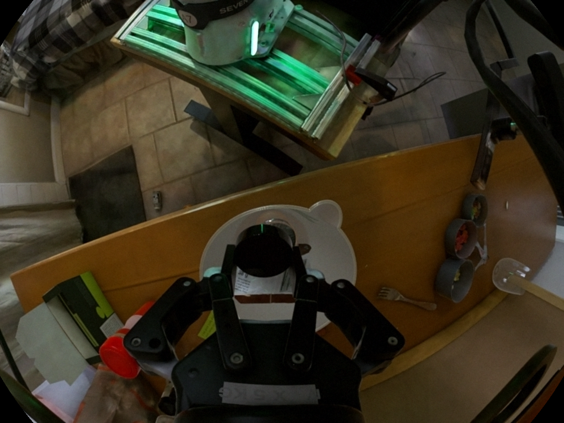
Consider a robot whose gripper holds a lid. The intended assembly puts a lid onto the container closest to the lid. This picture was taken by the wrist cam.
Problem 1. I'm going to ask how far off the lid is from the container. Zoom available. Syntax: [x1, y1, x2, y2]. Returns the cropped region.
[200, 170, 320, 290]
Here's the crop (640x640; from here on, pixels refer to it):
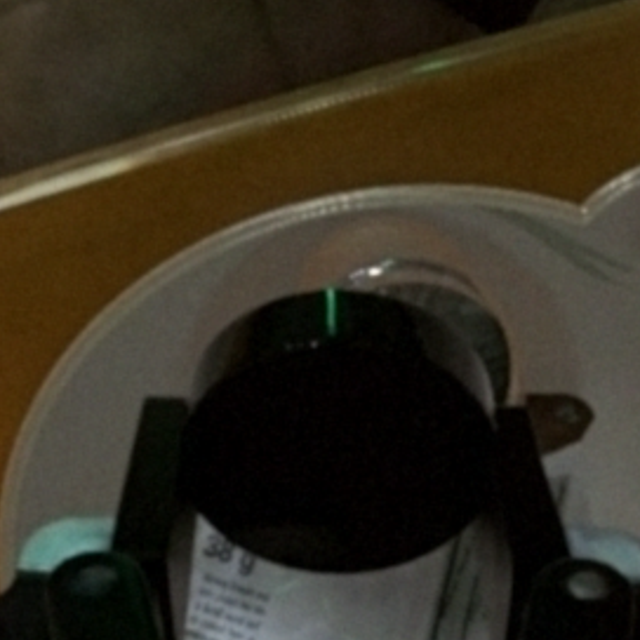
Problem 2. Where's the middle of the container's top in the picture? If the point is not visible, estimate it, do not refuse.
[405, 376]
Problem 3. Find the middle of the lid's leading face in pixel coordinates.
[338, 413]
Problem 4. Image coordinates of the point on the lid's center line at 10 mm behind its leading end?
[339, 459]
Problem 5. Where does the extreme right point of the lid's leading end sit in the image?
[491, 411]
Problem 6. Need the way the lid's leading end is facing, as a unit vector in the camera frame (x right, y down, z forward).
[-0.07, -0.53, 0.85]
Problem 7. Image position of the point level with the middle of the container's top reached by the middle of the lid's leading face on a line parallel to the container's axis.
[335, 347]
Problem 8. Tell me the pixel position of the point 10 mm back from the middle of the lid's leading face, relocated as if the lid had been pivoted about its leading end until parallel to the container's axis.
[340, 432]
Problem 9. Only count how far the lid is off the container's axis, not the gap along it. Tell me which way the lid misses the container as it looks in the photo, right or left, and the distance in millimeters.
Left, 13 millimeters
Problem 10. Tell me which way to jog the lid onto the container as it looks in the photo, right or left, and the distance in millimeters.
Right, 13 millimeters
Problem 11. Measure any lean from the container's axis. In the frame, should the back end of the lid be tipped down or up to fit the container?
up
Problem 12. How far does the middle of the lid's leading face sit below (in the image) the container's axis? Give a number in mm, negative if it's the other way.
-6
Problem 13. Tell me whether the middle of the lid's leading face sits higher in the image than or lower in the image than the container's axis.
Higher
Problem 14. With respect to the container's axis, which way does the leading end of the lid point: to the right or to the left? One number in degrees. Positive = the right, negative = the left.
1
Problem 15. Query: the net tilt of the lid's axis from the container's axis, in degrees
25°
